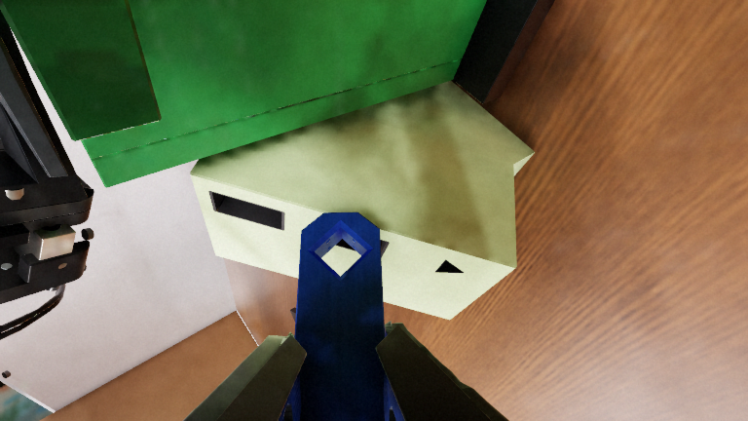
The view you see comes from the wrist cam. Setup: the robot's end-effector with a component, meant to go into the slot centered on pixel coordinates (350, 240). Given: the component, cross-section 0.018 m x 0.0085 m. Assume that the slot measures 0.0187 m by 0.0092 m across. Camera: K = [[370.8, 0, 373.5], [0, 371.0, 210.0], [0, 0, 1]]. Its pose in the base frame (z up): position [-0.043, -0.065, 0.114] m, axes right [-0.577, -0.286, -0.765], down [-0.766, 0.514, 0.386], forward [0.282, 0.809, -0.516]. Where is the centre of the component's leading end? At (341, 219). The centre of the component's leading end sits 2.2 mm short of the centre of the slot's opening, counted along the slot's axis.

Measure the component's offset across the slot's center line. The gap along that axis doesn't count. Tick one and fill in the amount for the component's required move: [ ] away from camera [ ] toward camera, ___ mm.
Away from camera, 12.5 mm
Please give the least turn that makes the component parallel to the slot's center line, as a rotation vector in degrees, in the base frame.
[2, 15, 2]
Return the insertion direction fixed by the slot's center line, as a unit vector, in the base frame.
[0.66, 0.00, -0.75]
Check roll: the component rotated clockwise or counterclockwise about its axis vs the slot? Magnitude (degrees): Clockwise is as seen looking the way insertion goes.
10° counterclockwise
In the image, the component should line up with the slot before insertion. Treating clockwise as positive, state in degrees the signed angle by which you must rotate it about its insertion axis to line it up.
+10°
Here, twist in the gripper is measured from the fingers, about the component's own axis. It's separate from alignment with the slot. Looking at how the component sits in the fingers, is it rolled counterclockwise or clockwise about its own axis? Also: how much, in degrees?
2° counterclockwise
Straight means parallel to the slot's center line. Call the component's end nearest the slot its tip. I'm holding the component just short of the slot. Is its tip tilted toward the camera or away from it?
Toward the camera.
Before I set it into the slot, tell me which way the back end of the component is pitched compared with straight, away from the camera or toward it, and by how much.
Away from the camera by 5°
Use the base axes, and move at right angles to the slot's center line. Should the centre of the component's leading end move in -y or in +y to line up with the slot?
+y
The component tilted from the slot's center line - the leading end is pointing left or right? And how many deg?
14° left
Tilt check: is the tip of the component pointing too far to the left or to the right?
left
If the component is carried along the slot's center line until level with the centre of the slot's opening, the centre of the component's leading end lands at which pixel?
(343, 212)
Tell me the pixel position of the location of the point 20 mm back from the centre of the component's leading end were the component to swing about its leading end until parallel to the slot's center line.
(319, 295)
